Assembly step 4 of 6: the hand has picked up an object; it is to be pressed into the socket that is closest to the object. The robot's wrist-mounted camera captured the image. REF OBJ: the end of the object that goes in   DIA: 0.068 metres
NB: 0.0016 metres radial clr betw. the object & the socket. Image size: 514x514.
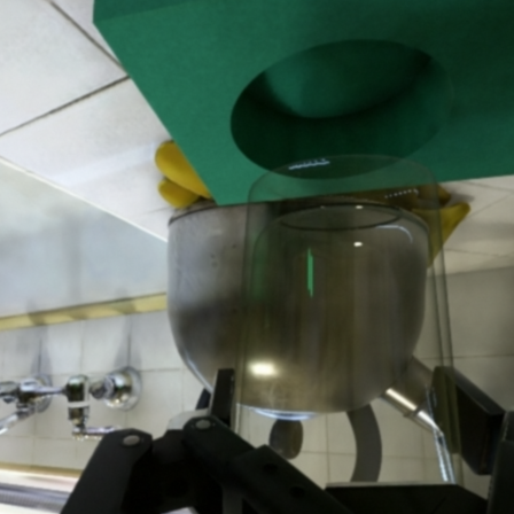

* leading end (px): [338, 183]
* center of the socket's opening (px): [336, 126]
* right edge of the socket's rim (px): [450, 111]
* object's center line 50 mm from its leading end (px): [339, 325]
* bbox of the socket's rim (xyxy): [230, 39, 453, 179]
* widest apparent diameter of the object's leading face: 180 px
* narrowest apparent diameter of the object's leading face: 52 px
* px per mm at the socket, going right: 3.1
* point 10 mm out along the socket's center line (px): [337, 154]
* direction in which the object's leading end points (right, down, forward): [-0.01, -1.00, -0.04]
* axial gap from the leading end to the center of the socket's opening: 15 mm
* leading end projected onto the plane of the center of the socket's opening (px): [336, 143]
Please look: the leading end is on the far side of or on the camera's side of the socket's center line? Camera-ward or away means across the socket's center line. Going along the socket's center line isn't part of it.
far side
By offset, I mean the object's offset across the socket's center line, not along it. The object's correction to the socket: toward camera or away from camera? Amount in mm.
Toward camera, 10 mm.
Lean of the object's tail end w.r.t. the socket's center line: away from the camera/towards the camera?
away
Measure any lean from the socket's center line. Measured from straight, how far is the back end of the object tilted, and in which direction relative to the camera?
11°, away from the camera
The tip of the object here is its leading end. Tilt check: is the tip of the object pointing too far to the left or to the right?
right
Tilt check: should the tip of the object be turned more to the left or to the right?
left
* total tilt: 11°
